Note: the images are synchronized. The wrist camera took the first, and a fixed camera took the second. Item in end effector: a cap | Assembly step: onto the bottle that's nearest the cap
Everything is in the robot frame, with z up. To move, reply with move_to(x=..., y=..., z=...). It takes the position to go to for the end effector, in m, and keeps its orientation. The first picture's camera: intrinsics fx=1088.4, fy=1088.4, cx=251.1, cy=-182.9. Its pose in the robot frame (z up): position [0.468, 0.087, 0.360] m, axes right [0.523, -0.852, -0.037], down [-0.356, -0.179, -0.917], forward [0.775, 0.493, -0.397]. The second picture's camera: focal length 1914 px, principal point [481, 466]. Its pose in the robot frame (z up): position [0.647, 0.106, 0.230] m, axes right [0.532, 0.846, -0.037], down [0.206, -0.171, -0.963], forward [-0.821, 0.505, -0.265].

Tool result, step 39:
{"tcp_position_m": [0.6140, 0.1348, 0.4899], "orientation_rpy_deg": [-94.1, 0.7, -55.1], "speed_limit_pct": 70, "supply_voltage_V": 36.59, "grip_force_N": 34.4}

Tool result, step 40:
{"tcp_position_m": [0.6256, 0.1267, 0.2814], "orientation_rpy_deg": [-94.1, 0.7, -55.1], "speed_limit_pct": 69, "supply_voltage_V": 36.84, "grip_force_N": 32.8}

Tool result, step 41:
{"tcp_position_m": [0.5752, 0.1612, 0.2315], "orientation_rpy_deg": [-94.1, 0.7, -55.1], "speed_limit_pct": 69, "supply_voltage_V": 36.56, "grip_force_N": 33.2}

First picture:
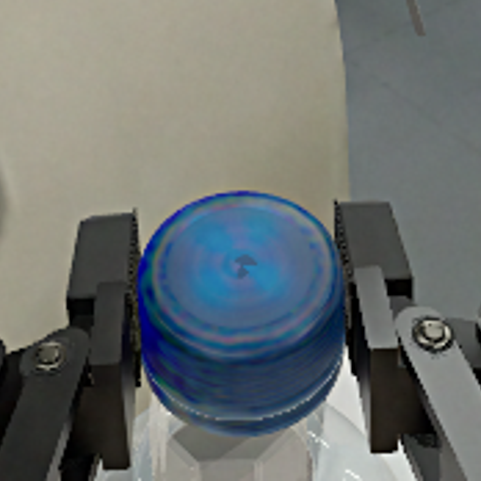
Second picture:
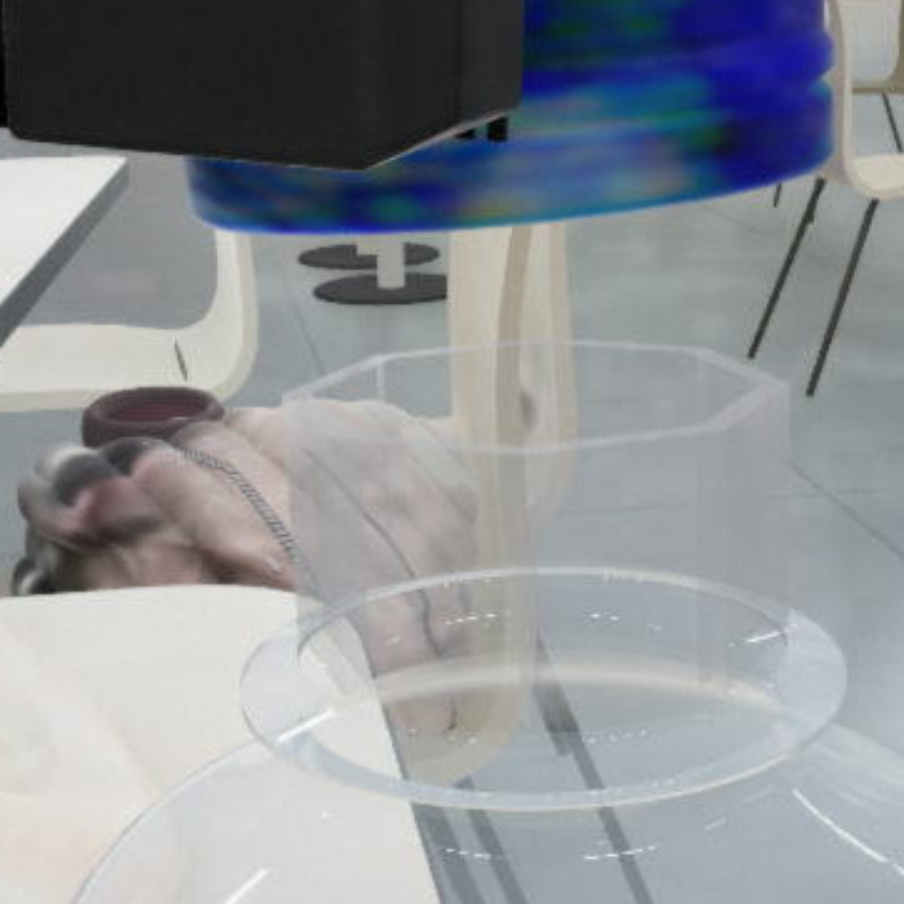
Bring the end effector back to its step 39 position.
move_to(x=0.6140, y=0.1348, z=0.4899)

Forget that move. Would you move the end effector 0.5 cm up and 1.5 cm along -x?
move_to(x=0.5602, y=0.1612, z=0.2365)
